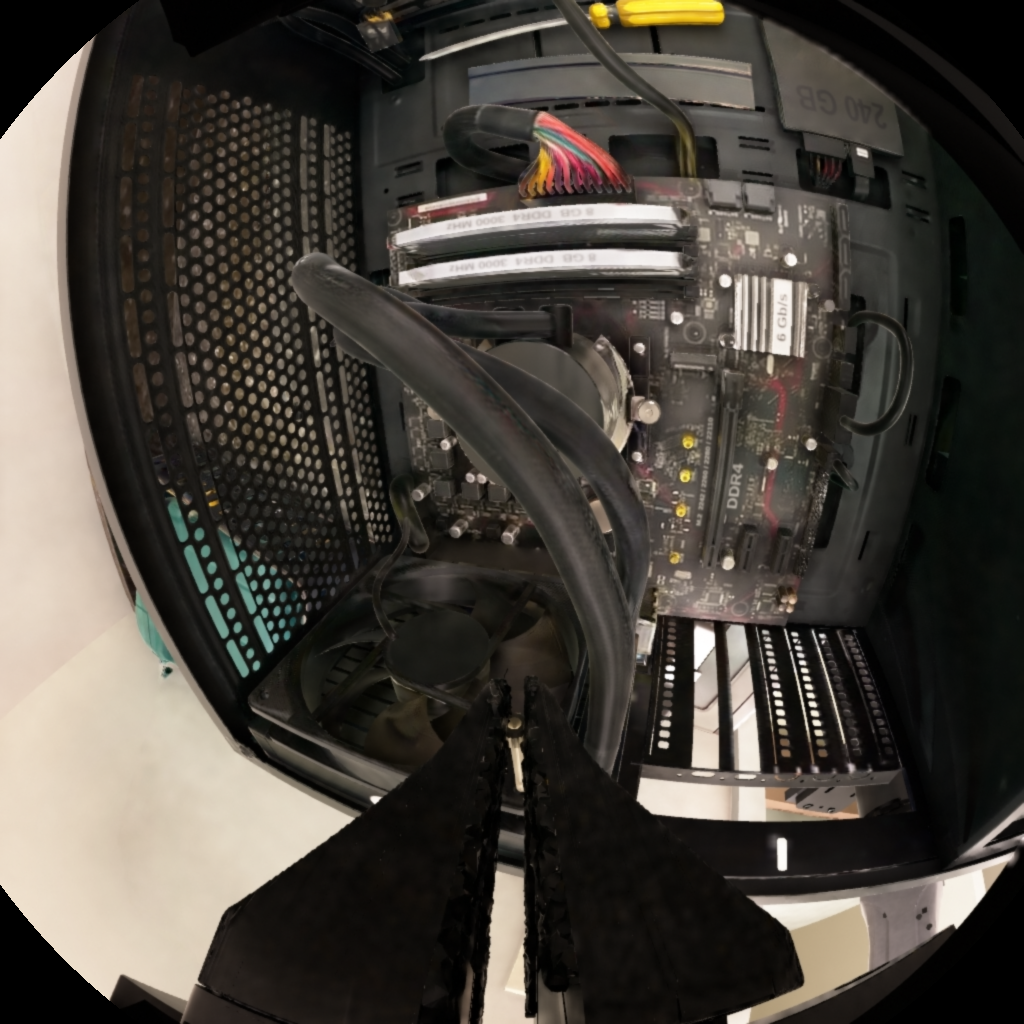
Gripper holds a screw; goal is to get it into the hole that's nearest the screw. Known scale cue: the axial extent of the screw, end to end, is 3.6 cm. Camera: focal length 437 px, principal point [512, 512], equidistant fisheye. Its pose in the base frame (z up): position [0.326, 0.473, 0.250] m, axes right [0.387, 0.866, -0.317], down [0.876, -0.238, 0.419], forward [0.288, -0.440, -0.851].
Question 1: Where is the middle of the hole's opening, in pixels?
[521, 789]
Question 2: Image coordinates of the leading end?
[522, 787]
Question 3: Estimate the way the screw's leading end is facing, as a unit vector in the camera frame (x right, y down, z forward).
[0.07, 0.88, 0.48]
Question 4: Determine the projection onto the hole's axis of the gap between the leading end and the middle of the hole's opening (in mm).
2.0 mm
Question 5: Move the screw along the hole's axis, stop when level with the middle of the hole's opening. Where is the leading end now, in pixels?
[522, 790]
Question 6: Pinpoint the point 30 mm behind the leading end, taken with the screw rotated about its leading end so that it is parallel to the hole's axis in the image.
[518, 730]
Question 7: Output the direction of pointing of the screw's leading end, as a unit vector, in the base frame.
[0.93, -0.36, -0.06]
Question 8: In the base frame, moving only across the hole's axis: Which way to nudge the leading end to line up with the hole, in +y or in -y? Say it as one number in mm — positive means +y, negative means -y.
-0.6
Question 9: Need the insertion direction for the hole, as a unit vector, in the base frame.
[0.93, -0.36, 0.00]
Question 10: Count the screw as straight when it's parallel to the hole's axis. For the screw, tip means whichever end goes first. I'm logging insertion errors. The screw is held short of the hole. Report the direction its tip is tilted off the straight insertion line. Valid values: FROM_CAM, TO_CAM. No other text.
FROM_CAM
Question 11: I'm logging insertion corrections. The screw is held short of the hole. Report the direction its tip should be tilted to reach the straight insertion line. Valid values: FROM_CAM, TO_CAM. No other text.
TO_CAM
